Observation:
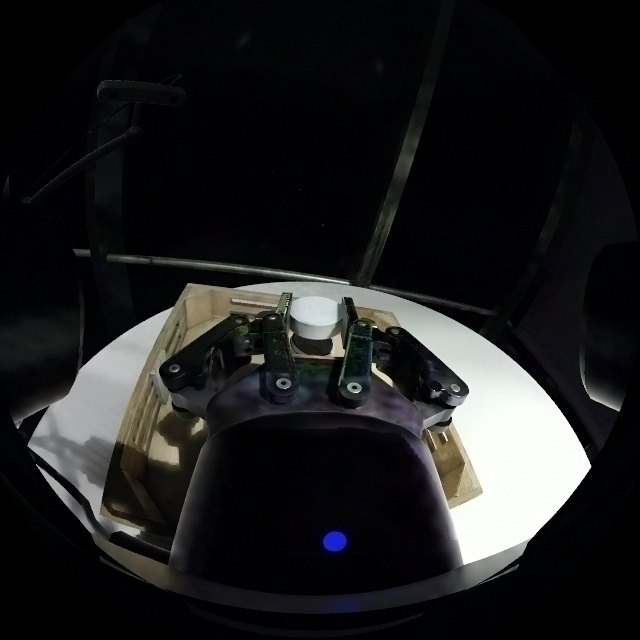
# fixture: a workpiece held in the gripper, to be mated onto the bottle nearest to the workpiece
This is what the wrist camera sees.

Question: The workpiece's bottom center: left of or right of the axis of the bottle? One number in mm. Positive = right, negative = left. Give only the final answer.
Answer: -2.9
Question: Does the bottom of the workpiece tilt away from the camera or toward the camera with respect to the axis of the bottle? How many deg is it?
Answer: Toward, 1 degree
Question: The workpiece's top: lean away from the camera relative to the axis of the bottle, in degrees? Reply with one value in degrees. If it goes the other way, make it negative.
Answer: 1
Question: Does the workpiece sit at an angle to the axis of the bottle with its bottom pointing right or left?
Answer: Right
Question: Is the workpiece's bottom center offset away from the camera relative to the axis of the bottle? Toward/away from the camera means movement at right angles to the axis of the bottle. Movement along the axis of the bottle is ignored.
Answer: No
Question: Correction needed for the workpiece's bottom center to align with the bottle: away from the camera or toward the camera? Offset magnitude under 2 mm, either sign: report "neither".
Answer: Away
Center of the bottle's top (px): [313, 340]
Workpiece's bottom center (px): [315, 323]
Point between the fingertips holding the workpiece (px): [316, 306]
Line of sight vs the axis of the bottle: 51 degrees
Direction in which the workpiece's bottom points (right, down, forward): [-0.08, 0.84, 0.54]
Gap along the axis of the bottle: 19.7 mm
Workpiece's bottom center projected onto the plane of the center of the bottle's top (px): [309, 342]
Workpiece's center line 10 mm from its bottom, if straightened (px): [318, 311]
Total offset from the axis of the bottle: 5.4 mm
